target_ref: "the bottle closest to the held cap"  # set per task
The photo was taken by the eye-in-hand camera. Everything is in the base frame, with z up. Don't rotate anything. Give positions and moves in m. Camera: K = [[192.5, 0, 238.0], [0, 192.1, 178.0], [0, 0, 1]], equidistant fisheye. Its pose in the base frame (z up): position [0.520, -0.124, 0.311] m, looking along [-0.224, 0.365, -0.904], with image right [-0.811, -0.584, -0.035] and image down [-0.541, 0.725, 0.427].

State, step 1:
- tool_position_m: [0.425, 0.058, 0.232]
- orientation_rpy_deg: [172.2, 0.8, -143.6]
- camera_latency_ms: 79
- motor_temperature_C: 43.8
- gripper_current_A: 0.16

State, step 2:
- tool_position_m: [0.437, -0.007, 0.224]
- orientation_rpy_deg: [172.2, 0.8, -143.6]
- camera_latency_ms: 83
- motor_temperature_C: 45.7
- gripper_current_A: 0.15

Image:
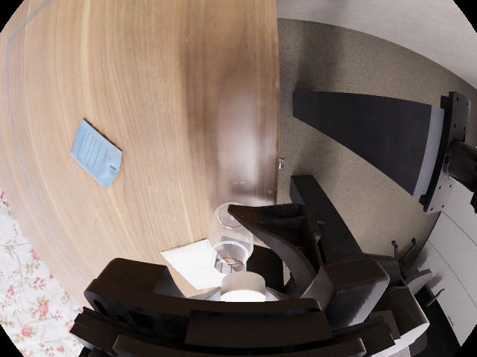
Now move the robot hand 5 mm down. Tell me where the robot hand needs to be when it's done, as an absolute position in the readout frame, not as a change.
[0.437, -0.007, 0.219]
